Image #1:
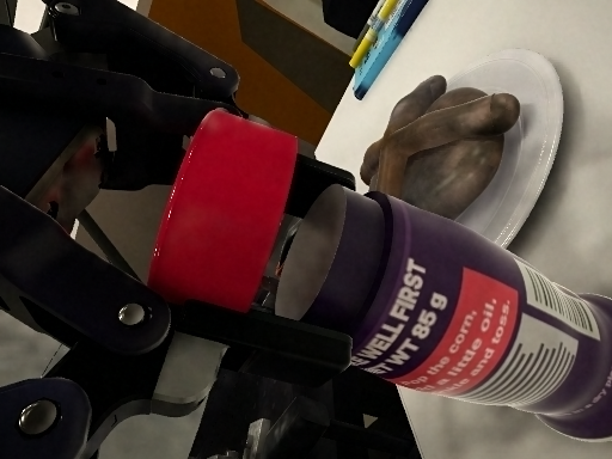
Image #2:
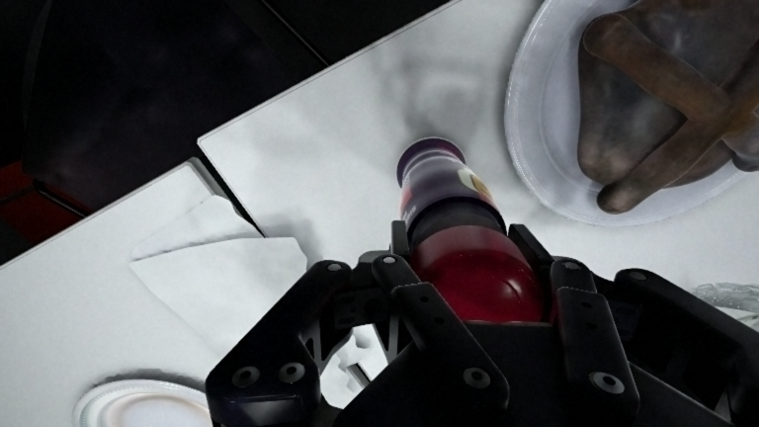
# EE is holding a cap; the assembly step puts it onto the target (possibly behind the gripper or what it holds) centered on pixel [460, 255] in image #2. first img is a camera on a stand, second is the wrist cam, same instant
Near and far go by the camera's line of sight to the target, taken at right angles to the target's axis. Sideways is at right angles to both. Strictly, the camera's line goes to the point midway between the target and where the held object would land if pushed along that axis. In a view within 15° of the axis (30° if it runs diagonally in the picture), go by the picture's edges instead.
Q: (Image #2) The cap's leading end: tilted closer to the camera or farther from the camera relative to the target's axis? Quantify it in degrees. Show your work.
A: If it were straight, the cap would be seen about 39° from end-on
It's seen about 34° from end-on
Its back end leans 39 - 34 = 5° closer to the camera, so its leading end points farther from the camera
Answer: farther, 5°

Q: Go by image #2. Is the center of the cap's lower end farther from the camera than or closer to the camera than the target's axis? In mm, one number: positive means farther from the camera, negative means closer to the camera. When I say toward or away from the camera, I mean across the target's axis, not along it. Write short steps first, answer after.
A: Image #2: leading end at (464, 280), target at (460, 255)
Image #1: leading end at (263, 232), target at (306, 253)
Let g be the gap along the axis, d the offset away from image #2's camera, and s the offset to the right in image #2
s ≈ -2.1 mm
In image #2 it looks 10.1 mm out along the axis: 0.58 g + 0.81 d + 0.01 s = 10.1
In image #1 it looks 12.4 mm out along the axis: 0.96 g - 0.15 d + 0.24 s = 12.4
Solving: g = 13.8 mm, d = 2.6 mm
Answer: +2.6
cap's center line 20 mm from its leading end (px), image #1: (185, 207)
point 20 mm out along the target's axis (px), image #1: (238, 226)
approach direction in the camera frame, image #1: [0.89, 0.37, 0.25]
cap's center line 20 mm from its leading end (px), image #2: (473, 311)
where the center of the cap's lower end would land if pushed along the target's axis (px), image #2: (457, 261)
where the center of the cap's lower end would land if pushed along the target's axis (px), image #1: (311, 251)

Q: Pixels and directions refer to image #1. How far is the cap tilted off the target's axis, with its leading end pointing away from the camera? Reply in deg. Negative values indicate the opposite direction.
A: -3

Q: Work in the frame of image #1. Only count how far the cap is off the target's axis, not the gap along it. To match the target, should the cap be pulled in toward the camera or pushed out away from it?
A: Pushed out

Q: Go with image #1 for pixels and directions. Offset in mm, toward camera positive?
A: 3.1 mm
